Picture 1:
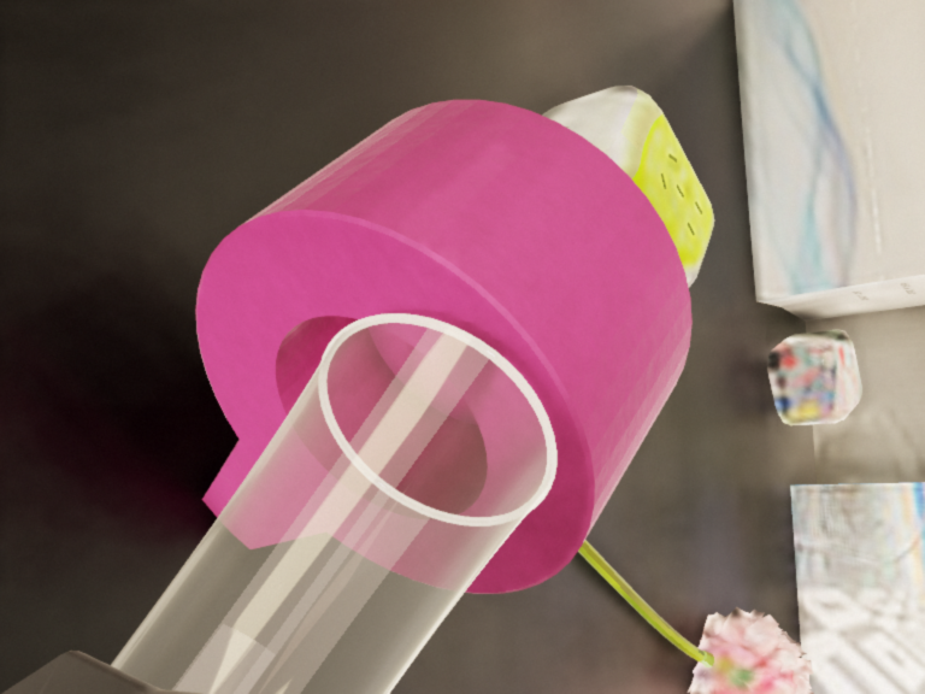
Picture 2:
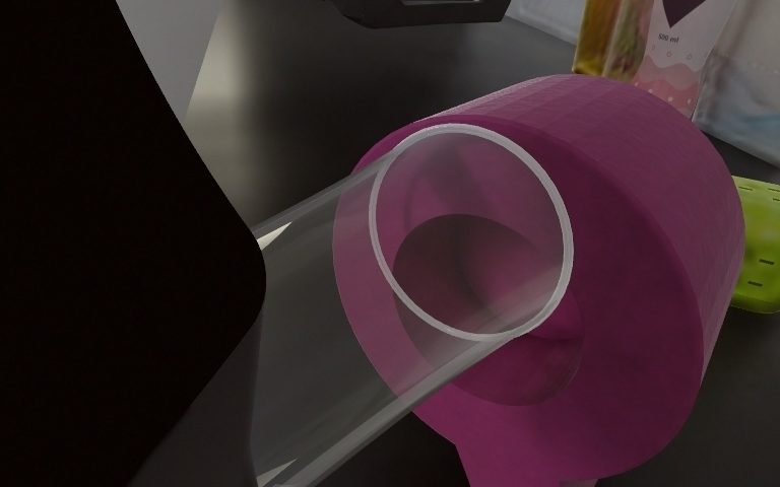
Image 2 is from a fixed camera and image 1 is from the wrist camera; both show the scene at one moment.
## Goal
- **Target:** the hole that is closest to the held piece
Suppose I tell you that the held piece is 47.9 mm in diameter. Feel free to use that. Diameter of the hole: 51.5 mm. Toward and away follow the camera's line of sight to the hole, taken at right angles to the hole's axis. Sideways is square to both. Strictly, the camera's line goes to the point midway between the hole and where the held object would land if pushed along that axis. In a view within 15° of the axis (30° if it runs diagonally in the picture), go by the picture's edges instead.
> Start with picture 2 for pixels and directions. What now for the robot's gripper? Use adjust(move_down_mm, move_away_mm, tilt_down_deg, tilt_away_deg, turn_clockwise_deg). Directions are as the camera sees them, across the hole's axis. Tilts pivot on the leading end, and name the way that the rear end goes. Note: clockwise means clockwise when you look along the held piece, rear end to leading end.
adjust(15.5, 17.9, 1, 5, 0)
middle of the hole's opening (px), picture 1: (376, 423)
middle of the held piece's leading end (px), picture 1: (434, 423)
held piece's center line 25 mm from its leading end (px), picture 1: (367, 517)
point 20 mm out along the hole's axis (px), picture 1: (318, 486)
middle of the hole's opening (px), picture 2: (476, 314)
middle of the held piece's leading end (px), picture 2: (460, 237)
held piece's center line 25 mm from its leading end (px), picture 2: (392, 280)
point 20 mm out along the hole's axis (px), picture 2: (430, 357)
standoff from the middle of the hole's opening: 0.76 cm
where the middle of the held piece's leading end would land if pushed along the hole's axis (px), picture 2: (478, 224)
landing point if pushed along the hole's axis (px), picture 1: (454, 399)
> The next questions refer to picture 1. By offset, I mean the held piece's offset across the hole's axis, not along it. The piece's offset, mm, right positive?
8.4 mm
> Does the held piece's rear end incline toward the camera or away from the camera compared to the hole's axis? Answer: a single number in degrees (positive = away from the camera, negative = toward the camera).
-3
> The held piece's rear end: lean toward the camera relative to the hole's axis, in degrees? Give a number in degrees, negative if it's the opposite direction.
3
